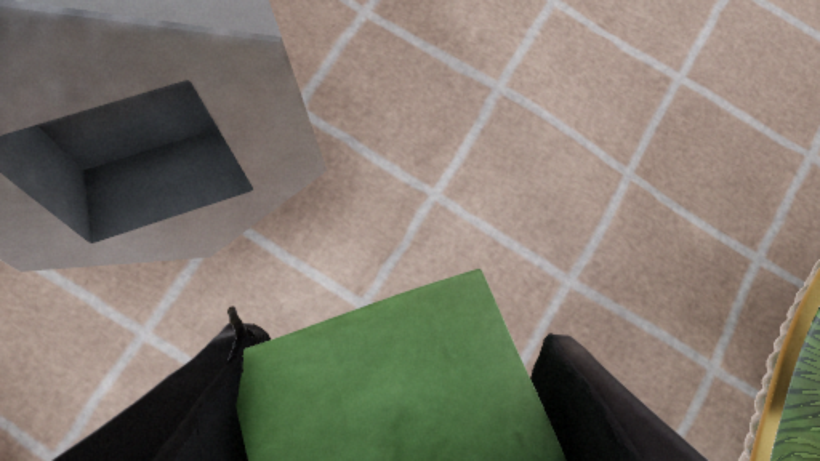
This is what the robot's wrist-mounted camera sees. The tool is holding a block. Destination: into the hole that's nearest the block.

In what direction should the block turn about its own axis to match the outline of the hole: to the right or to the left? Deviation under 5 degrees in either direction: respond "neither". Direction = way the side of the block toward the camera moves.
neither

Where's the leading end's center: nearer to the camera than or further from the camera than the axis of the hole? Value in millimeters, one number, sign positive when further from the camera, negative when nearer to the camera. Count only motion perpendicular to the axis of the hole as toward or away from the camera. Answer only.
-10

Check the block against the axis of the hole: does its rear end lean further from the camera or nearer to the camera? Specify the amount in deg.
2.7 degrees further

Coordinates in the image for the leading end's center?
(362, 337)

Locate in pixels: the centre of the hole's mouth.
(133, 171)

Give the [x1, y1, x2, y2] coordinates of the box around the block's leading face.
[218, 260, 479, 395]

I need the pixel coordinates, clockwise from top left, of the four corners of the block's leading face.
(218, 349), (479, 260), (457, 330), (275, 395)

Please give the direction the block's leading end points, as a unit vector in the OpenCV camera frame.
[-0.34, -0.85, 0.40]

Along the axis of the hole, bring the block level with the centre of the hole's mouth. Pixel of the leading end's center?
(288, 111)

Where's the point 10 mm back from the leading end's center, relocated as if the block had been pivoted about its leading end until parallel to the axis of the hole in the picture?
(383, 400)
